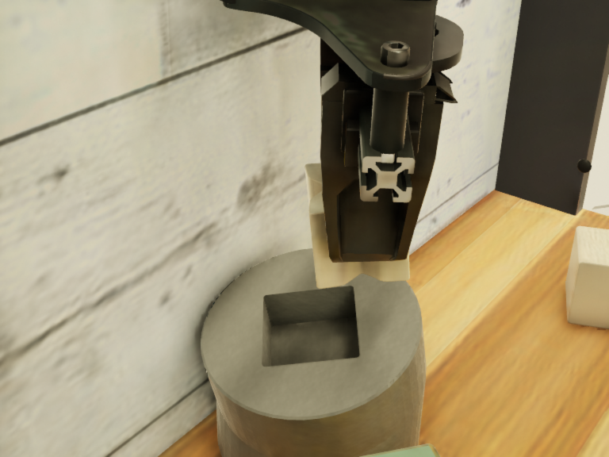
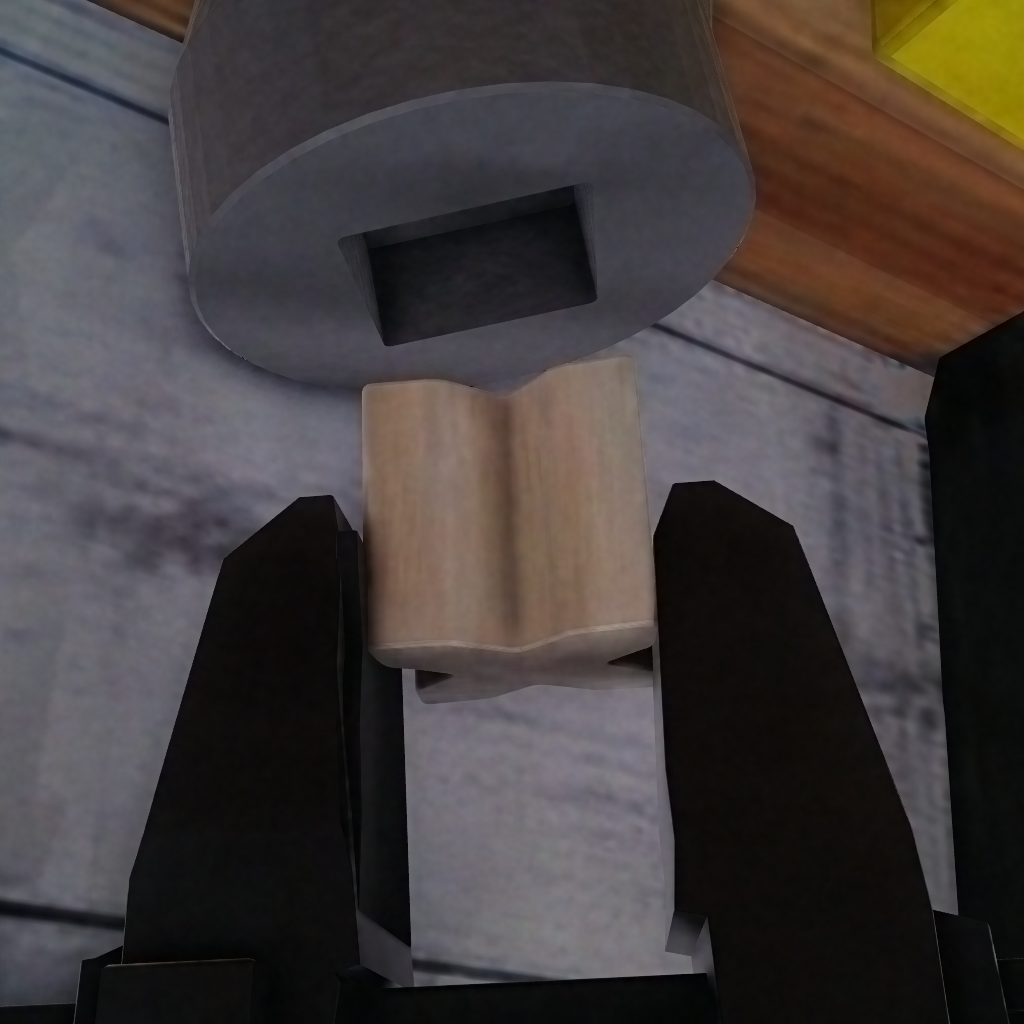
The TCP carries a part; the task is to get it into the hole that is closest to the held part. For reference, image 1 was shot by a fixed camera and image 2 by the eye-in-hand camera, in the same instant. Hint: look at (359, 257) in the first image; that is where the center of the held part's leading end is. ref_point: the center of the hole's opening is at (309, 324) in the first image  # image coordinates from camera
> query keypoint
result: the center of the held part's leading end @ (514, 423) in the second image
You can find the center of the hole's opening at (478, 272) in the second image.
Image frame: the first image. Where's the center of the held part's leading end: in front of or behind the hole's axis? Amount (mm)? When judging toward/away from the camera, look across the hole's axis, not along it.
in front, 3 mm
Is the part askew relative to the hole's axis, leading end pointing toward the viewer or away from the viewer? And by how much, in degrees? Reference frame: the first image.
toward, 7.3°
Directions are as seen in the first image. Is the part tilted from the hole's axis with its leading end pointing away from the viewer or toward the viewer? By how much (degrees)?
toward, 7.3°
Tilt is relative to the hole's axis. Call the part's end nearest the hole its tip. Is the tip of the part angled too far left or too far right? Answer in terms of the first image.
Too far left
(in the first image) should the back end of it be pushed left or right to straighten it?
left
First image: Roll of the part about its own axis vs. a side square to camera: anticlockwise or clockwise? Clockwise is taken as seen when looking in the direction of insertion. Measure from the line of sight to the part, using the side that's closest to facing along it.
anticlockwise
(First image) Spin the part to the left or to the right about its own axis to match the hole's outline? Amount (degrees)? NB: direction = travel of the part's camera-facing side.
left, 2.6°
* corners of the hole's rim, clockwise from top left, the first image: (263, 295), (354, 285), (359, 357), (261, 367)
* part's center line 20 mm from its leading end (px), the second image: (524, 622)
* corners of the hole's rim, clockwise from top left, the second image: (334, 237), (592, 181), (598, 302), (385, 347)
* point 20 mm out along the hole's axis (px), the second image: (509, 427)
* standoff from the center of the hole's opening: 27 mm
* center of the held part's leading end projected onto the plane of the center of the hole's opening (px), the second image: (466, 189)
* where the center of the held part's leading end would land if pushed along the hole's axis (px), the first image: (368, 320)
